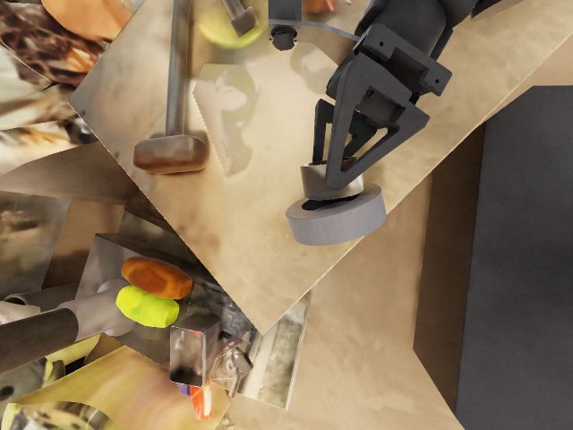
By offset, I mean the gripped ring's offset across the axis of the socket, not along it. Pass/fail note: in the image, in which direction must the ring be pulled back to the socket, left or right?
Left
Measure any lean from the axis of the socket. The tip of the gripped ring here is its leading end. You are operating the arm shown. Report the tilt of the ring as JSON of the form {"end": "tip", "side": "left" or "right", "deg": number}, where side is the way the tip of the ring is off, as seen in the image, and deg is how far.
{"end": "tip", "side": "left", "deg": 8}
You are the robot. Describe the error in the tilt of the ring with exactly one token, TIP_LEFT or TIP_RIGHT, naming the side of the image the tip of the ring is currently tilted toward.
TIP_LEFT
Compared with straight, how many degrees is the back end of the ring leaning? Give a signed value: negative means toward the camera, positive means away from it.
+2°
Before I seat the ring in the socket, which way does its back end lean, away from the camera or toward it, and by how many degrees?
Away from the camera, by 2 degrees.
